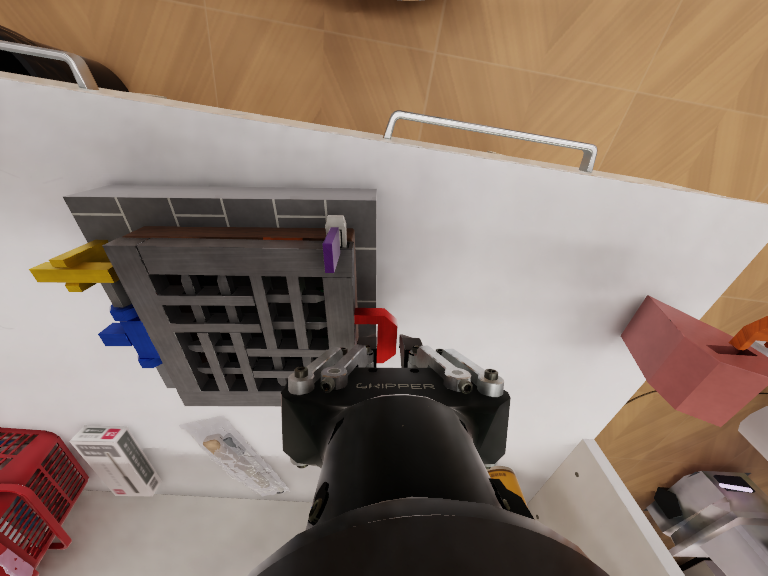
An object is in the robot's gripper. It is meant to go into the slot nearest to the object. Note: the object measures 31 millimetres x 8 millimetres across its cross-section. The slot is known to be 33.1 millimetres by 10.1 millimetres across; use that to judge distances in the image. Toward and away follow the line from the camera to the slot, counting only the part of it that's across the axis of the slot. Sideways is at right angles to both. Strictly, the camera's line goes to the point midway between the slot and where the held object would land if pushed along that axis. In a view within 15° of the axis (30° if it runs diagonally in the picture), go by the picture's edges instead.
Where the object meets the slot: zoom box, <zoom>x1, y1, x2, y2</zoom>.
<zoom>658, 290, 768, 400</zoom>
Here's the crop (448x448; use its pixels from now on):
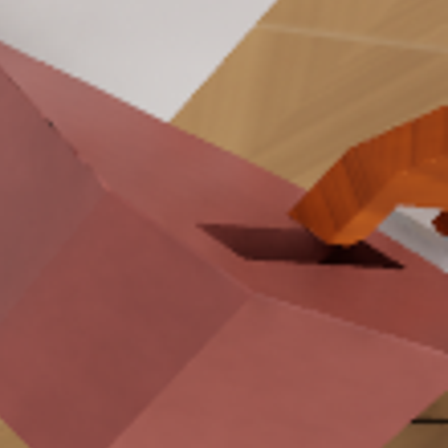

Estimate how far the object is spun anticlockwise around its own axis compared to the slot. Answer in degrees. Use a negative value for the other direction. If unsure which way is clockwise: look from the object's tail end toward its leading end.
-4

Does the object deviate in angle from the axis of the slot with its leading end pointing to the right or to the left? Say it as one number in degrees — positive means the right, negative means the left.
-1
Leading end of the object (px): (390, 238)
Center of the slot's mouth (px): (299, 246)
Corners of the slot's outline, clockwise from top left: (191, 222), (351, 232), (410, 270), (244, 259)
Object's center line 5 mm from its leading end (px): (411, 217)
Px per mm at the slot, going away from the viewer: 2.2
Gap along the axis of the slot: 7.5 mm
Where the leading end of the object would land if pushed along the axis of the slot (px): (360, 268)
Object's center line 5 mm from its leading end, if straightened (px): (411, 217)
